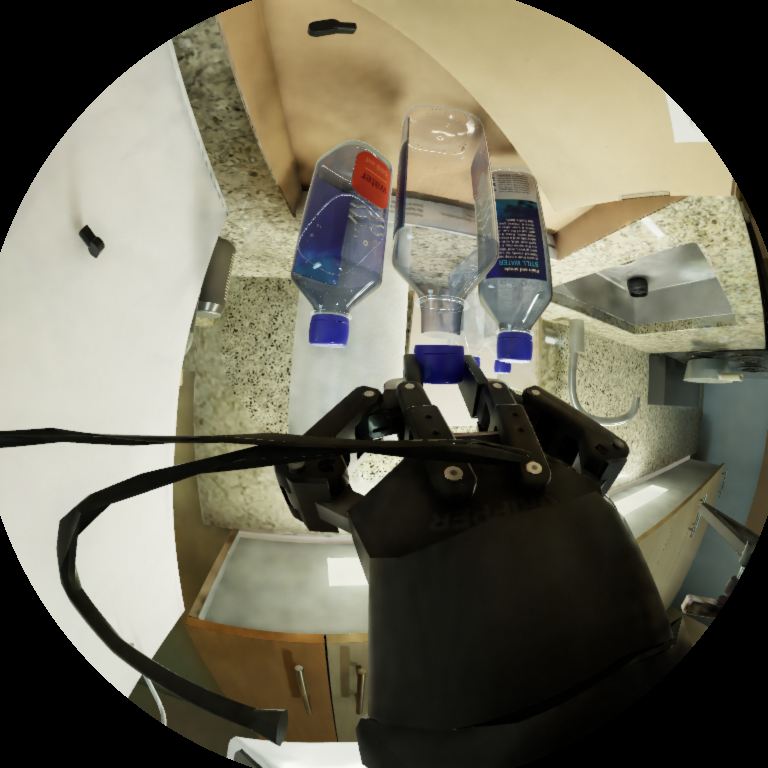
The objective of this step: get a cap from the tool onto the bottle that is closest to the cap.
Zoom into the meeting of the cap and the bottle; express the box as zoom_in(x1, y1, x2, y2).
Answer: zoom_in(400, 290, 500, 390)
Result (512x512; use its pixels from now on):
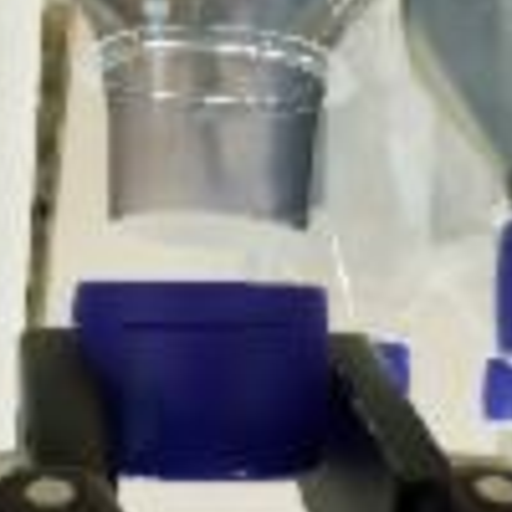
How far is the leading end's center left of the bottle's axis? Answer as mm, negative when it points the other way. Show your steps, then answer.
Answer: Leading end at (200, 282), bottle at (207, 232)
Gap along the axis ≈ 5.6 mm
Pushed straight on, it lands at (203, 234)
Its miss has a component of 4.6 px left
Scale that way ≈ 8.7 px/mm
Offset = 4.6 / 8.7 = 0.5 mm
=> +0.5
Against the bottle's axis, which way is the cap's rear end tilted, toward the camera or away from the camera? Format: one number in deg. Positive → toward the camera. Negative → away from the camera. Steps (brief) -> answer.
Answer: If it were straight, the cap would be seen about 82° from end-on
It's seen about 90° from end-on
Its rear end leans 90 - 82 = 8° away from the camera, so its leading end points toward the camera
=> -8
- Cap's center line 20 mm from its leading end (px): (197, 455)
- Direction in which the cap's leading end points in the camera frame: [0.00, -0.99, -0.13]
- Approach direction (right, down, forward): [0.07, -1.00, -0.01]
